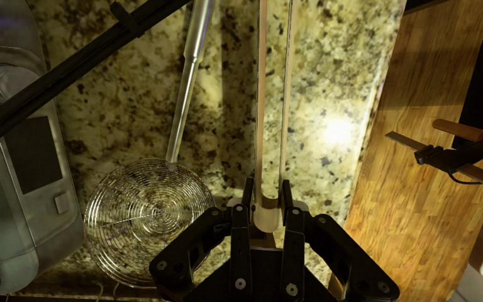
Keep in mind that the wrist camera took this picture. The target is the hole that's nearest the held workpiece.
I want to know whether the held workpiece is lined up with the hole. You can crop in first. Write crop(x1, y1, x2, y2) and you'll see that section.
crop(200, 150, 350, 300)
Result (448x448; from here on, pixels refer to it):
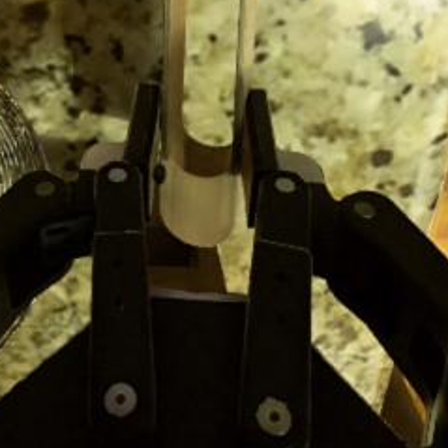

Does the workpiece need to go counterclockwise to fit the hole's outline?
Yes

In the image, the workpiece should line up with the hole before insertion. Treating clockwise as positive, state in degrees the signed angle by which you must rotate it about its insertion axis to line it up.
-20.4°

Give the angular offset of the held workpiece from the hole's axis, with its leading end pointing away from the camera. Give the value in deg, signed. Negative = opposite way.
-0.2

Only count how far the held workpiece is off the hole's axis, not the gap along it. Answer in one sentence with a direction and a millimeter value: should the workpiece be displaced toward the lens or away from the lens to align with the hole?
It should be displaced 3.9 mm away from the lens.

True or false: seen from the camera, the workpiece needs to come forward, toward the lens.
False

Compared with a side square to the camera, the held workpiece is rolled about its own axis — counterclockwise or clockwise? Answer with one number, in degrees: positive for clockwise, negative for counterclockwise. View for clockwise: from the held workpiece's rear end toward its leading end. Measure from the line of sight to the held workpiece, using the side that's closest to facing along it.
10.9

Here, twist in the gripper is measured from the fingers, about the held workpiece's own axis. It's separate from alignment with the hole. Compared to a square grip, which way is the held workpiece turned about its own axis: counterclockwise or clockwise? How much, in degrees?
clockwise, 12.3 deg

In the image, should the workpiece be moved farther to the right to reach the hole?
No

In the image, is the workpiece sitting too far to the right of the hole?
Yes

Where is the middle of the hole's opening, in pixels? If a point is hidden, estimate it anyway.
[160, 245]

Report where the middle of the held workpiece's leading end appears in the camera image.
[201, 228]

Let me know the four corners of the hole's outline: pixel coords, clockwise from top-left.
[123, 225], [193, 228], [200, 267], [124, 265]

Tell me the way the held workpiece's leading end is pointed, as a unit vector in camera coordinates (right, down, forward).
[0.00, 0.94, 0.34]

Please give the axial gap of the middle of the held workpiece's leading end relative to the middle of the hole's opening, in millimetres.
13.3 mm

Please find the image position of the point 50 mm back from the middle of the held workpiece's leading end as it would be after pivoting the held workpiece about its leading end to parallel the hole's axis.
[217, 95]

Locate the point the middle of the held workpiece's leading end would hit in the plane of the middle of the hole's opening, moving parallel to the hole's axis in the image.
[197, 259]
